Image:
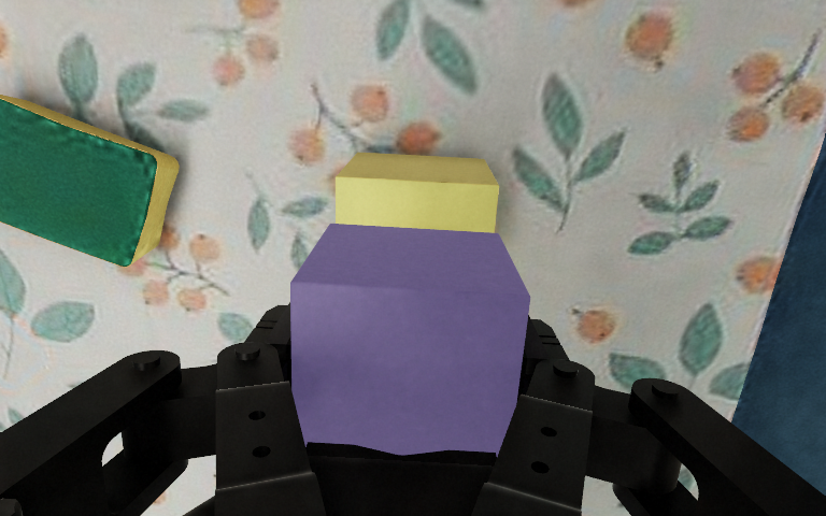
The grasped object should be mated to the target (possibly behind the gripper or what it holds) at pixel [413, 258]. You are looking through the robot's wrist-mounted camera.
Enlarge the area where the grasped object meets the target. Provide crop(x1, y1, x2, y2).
crop(240, 0, 730, 490)
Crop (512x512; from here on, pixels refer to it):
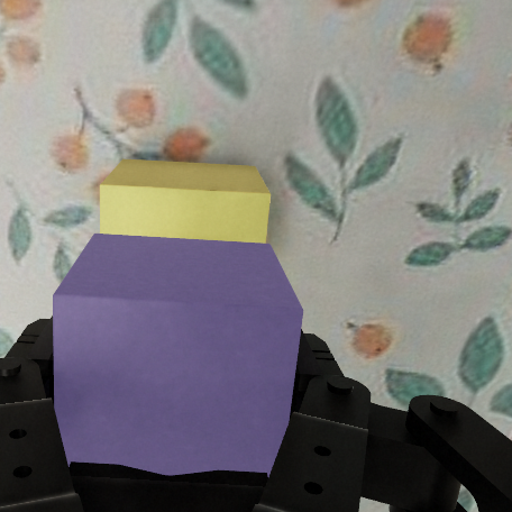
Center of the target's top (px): [181, 269]
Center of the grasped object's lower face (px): [177, 319]
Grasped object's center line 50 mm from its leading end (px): [171, 412]
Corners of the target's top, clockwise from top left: [98, 183], [271, 193], [255, 347], [99, 338]
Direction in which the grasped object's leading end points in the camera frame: [0.02, -0.31, 0.95]
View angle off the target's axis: 19.6 degrees
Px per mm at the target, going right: 2.3
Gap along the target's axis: 75 mm
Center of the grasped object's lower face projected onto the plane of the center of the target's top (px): [184, 245]
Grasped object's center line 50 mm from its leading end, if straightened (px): [167, 418]
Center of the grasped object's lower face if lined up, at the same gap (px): [172, 352]
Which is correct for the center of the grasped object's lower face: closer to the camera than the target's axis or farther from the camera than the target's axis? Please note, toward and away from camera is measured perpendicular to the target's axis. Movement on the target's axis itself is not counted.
Closer
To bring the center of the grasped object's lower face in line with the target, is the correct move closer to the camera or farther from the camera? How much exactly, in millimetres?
Farther, 11 mm
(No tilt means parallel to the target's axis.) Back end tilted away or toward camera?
toward
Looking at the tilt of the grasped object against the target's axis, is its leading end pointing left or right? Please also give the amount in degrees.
Left, 0.8 degrees
